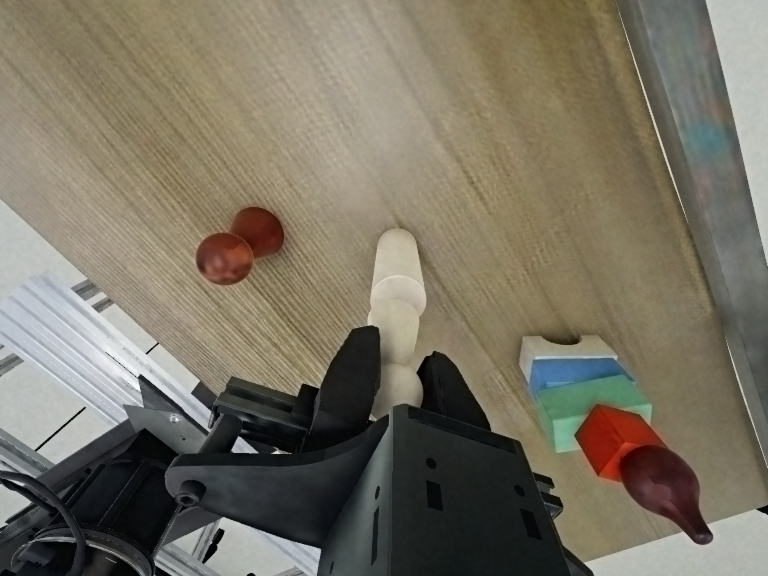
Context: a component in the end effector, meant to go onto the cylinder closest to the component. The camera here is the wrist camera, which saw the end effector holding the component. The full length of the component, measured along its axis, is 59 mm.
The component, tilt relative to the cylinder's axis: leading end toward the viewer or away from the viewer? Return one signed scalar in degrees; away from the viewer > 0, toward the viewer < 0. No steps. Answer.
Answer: 0
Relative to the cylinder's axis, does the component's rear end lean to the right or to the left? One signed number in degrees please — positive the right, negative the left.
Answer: 0
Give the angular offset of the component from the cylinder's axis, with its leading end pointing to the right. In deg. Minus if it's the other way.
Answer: 0
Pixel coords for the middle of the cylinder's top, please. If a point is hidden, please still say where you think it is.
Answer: [398, 302]
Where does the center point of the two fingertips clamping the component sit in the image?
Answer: [392, 362]
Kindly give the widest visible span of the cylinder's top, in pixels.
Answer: 56 px
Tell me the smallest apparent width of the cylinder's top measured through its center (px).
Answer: 50 px
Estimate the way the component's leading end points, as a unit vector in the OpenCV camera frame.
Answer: [0.03, -0.43, 0.90]
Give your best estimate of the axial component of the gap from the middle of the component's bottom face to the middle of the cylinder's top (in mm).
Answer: 19.0 mm
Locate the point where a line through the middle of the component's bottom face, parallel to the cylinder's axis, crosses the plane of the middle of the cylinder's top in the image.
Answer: [393, 302]
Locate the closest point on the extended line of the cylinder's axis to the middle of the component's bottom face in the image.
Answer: [398, 321]
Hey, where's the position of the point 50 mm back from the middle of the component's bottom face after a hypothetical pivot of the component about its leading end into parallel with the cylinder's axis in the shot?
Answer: [393, 394]
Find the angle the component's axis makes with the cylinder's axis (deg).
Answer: 0°
